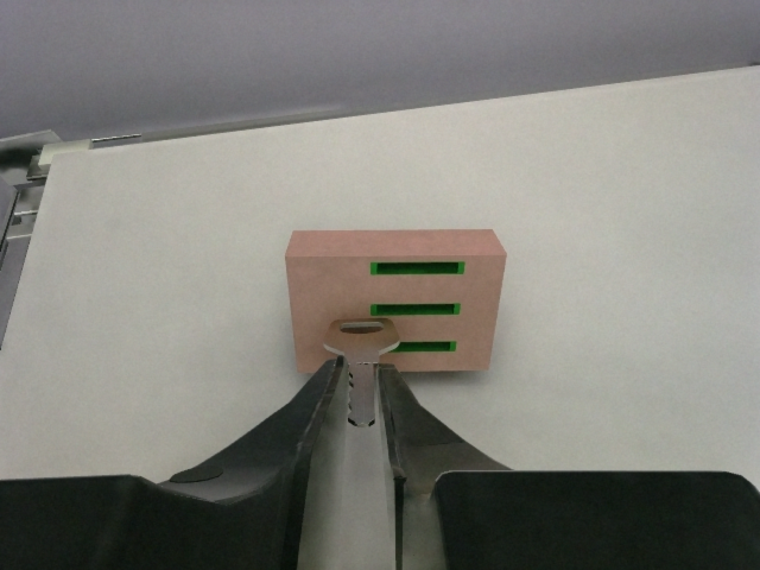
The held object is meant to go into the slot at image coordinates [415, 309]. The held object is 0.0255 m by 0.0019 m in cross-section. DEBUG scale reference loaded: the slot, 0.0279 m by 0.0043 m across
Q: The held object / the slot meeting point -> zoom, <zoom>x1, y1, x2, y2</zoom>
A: <zoom>230, 210, 560, 540</zoom>
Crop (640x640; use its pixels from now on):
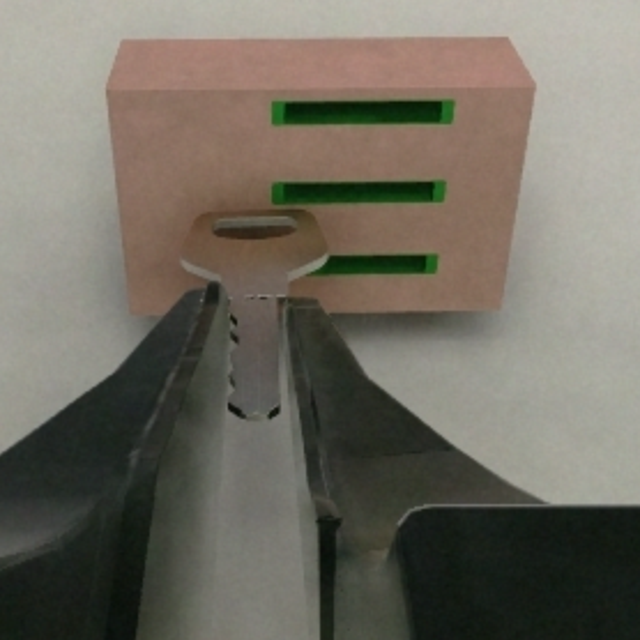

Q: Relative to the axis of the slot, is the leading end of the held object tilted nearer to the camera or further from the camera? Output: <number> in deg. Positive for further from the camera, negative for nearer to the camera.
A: 1

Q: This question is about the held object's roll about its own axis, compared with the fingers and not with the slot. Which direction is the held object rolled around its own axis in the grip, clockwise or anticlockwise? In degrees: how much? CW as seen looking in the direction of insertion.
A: clockwise, 1°

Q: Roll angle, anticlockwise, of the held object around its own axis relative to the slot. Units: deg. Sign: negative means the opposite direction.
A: 1

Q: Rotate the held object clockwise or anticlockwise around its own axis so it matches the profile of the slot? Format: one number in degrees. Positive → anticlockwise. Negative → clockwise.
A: -1

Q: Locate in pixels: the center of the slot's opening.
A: [358, 192]

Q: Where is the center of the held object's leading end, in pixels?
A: [254, 213]

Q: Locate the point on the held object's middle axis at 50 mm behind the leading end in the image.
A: [252, 416]

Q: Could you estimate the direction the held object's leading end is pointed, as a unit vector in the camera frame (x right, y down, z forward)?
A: [-0.03, -0.48, 0.88]

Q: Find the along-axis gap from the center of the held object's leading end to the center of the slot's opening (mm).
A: 3 mm

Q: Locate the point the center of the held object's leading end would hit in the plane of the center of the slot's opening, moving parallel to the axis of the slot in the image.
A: [254, 204]

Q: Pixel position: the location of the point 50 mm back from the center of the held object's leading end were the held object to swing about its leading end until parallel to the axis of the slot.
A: [253, 422]
